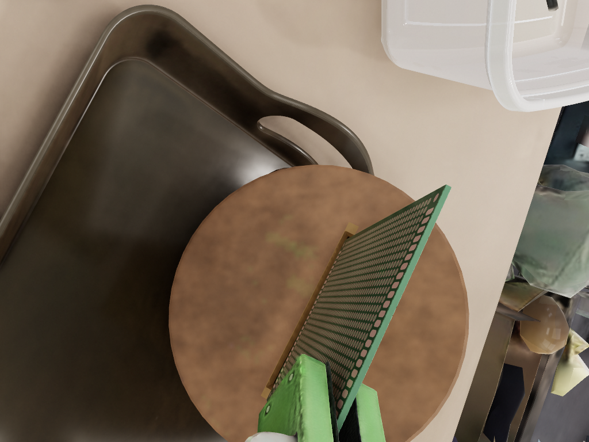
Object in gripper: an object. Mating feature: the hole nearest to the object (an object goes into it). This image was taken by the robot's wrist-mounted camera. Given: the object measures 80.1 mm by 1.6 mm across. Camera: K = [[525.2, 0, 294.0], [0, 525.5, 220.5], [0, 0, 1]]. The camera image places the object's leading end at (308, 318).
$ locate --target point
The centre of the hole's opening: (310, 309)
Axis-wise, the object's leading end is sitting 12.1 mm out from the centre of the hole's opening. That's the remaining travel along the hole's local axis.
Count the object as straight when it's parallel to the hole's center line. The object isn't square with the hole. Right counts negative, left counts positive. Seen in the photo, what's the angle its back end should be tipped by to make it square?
17.4°

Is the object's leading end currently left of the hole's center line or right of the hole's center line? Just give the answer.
right

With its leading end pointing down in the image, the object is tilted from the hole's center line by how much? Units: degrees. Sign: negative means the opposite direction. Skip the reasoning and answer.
-3.3

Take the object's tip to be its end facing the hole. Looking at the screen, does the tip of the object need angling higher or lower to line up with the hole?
Lower

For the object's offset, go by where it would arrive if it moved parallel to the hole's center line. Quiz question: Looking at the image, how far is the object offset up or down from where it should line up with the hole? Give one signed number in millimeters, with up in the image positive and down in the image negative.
-4.2 mm

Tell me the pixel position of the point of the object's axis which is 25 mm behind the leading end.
(316, 320)

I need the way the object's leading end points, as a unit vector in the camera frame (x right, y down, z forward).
[-0.11, 0.15, 0.98]

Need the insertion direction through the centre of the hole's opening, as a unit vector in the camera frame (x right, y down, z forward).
[0.19, 0.20, 0.96]

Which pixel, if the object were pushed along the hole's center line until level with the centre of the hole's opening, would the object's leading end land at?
(312, 318)

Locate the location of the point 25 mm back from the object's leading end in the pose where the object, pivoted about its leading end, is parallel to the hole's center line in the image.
(298, 316)

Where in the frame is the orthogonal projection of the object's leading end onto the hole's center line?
(306, 308)
